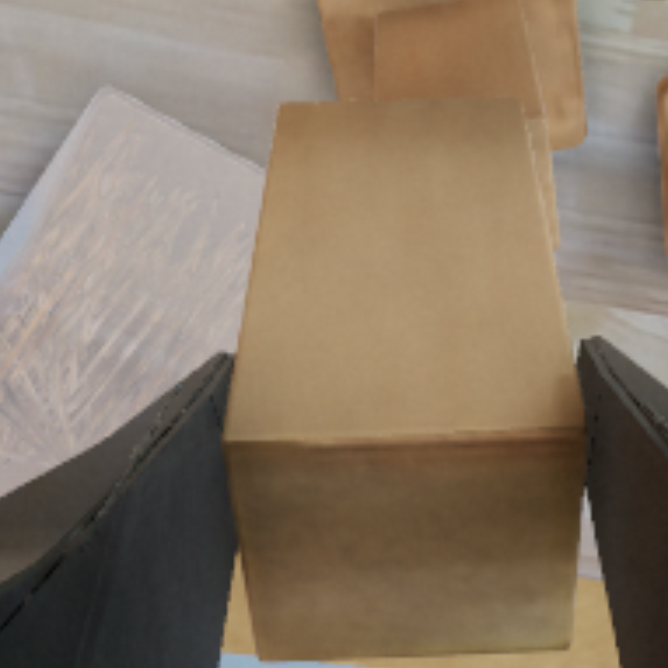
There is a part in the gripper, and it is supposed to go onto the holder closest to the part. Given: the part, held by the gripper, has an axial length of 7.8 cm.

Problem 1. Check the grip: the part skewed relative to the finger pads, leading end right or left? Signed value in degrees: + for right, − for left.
-1

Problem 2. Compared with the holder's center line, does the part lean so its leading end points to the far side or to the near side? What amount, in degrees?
Far side, 1°

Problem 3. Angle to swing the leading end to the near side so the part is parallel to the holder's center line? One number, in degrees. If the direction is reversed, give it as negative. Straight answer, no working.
1

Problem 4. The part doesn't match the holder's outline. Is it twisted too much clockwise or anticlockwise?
clockwise

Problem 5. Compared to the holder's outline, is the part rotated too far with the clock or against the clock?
with

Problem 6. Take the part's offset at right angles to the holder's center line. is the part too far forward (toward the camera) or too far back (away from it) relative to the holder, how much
too far forward, 2.7 mm

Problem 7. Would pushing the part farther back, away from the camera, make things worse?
No

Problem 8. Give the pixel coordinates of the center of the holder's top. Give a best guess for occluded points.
(470, 198)

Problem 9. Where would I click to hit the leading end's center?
(403, 200)

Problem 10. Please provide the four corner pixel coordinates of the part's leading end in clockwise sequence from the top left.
(276, 101), (523, 94), (517, 288), (295, 296)

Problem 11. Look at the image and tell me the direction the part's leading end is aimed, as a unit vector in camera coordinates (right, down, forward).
[-0.05, -0.52, 0.85]

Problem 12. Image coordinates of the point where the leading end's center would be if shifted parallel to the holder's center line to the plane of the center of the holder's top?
(403, 190)

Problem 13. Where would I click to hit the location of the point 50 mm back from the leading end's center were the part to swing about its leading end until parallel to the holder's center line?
(408, 402)
